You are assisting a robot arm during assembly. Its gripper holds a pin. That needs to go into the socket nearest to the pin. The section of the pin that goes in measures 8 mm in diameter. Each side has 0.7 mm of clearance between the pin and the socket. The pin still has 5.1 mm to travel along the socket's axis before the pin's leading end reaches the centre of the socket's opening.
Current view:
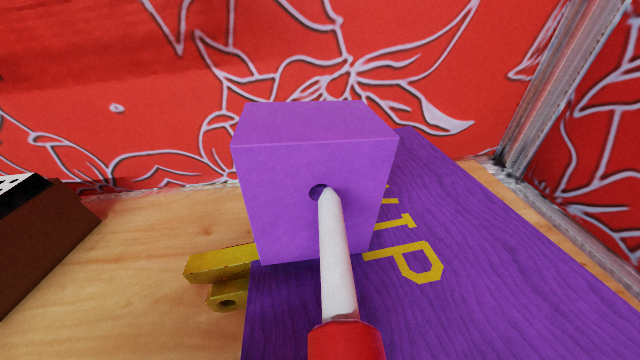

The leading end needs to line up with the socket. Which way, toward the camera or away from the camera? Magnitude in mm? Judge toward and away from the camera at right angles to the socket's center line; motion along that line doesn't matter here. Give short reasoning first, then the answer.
Leading end at (328, 190), socket at (320, 192)
Gap along the axis ≈ 5.1 mm
Pushed straight in, it lands at (325, 182)
Its miss has a component of 8.9 px toward the camera
Scale that way ≈ 1.91 px/mm
Offset = 8.9 / 1.91 = 4.7 mm
So: away, 4.7 mm
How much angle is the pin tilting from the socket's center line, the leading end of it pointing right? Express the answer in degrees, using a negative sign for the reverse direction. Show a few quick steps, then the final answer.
Leading end at (328, 190)
30 mm back along its center line: (336, 268)
If it were straight, that would be at (350, 266)
The difference has a component of 14.4 px left
At about 3.91 px/mm, that's 14.4 / 3.91 = 3.7 mm
Its rear end leans asin(3.7 / 30) = 7° that way, so its leading end points right
So: 7
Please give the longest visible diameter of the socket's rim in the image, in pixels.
24 px
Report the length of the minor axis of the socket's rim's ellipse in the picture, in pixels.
17 px
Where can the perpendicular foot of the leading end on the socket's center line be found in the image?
(322, 201)
